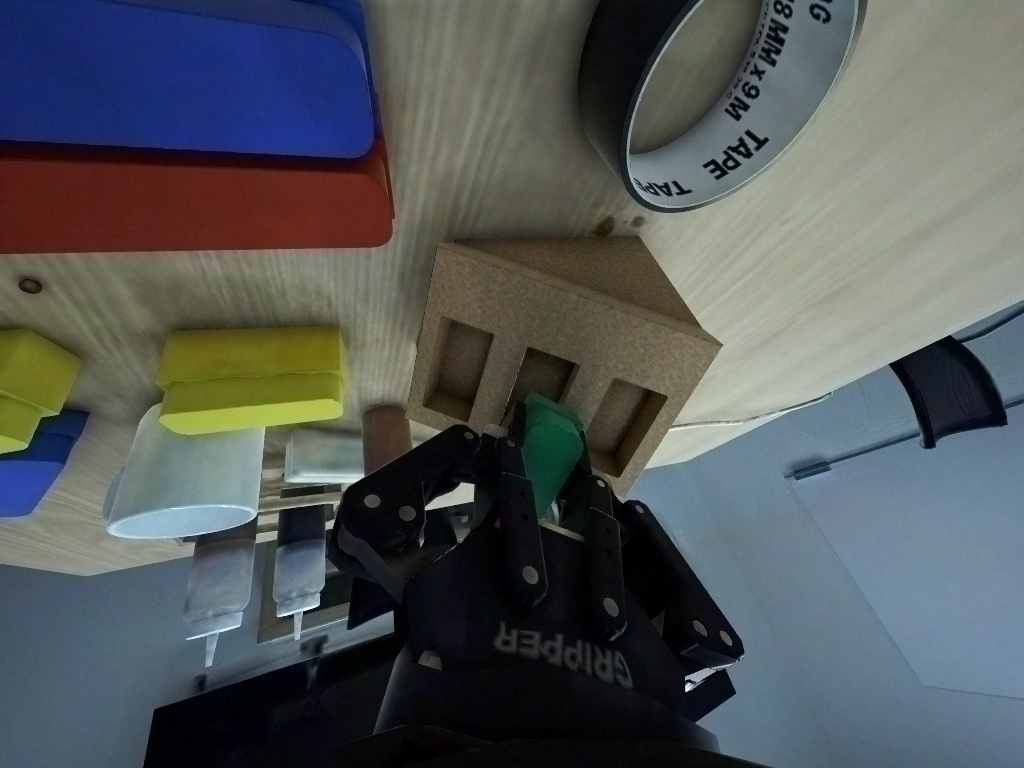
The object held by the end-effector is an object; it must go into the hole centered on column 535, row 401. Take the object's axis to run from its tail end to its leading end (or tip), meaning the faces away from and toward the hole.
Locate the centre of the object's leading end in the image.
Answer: (528, 446)
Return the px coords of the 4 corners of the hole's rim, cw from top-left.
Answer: (526, 345), (581, 365), (543, 450), (496, 433)
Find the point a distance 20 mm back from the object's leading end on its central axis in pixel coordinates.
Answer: (531, 462)
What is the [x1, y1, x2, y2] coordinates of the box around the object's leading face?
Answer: [481, 389, 578, 499]
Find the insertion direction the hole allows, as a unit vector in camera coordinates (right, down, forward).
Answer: [0.17, -0.41, 0.89]
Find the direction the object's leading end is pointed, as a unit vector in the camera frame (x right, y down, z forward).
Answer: [-0.02, -0.24, 0.97]
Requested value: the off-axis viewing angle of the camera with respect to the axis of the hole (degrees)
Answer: 28
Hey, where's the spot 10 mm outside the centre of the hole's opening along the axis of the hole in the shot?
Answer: (533, 409)
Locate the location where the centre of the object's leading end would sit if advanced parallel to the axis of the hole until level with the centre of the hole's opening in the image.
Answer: (531, 433)
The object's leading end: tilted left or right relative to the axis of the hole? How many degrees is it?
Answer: 9 deg left
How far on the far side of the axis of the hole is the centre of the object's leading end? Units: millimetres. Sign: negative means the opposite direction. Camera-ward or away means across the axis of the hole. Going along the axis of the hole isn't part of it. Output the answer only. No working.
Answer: +23.1
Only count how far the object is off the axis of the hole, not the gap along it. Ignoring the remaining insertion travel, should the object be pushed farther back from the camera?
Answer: No.
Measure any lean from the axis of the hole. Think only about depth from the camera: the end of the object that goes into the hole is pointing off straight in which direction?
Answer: Away from the camera
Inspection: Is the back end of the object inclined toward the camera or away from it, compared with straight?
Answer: The back end is inclined 13° toward the camera.
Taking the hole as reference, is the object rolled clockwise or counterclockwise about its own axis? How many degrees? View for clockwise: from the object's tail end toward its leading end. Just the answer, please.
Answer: 9 deg clockwise
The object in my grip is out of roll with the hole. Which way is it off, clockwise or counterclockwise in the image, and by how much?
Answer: Clockwise, by 9°.
